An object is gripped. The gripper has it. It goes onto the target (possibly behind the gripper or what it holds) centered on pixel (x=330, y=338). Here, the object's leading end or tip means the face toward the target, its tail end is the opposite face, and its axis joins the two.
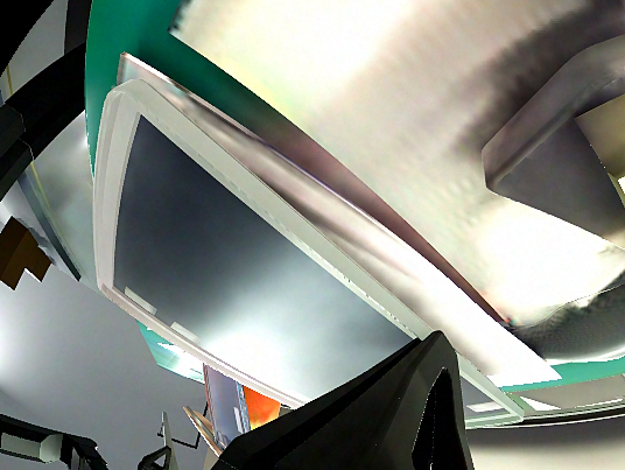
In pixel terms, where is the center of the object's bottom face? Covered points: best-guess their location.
[302, 360]

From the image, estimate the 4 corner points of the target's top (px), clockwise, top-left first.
[114, 49], [565, 377], [382, 392], [127, 279]

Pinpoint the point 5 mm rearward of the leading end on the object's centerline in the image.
[300, 368]

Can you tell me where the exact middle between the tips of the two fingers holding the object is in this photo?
[439, 344]

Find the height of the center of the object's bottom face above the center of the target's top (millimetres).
22.4

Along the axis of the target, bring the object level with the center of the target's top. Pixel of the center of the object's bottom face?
[312, 324]

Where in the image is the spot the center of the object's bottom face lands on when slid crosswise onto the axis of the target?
[322, 371]

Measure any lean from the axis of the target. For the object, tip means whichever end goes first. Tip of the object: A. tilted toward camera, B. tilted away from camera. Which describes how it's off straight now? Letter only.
B

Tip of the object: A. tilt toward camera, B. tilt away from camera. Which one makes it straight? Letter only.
A

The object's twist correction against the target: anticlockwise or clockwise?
The twist correction is anticlockwise.

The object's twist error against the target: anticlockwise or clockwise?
The twist error is clockwise.

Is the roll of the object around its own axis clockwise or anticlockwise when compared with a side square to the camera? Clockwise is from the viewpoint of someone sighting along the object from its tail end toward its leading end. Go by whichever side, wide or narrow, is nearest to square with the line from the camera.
Clockwise

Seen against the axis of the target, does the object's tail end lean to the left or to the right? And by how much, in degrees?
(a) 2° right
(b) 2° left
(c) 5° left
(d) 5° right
b

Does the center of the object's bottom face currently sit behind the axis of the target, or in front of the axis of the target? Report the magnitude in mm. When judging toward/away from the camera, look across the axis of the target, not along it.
Unclear from this view: somewhere between 20.0 mm in front and 9.0 mm in front. A closer look or another angle would help.
